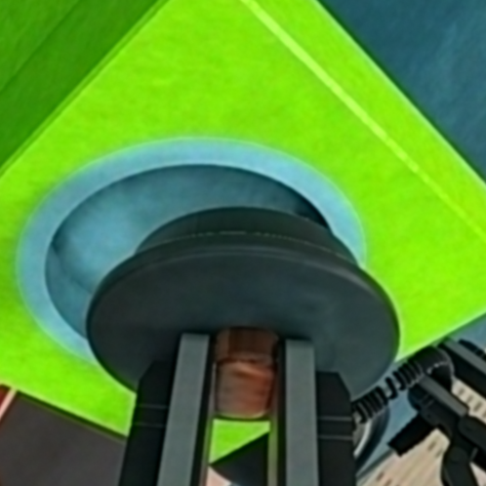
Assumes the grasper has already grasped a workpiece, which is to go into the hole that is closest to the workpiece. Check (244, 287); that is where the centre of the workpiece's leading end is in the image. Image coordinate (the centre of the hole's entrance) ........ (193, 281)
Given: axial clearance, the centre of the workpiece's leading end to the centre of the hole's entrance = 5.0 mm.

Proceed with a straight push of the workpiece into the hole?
Not yet. Swing the workpiece's rear end 8.1° right and 3.8° towards the camera, pivoting on its leading end. Move the workpiece 10.7 mm left and 2.0 mm away from the camera. Then guide it straight in.
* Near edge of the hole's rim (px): (177, 164)
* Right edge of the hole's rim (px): (338, 266)
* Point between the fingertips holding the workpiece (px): (243, 395)
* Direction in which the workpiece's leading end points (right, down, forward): [0.06, -0.85, 0.53]
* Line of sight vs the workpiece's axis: 52.2°
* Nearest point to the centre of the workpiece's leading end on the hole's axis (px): (194, 298)
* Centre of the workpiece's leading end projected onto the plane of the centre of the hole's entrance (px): (242, 269)
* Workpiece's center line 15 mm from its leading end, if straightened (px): (251, 343)
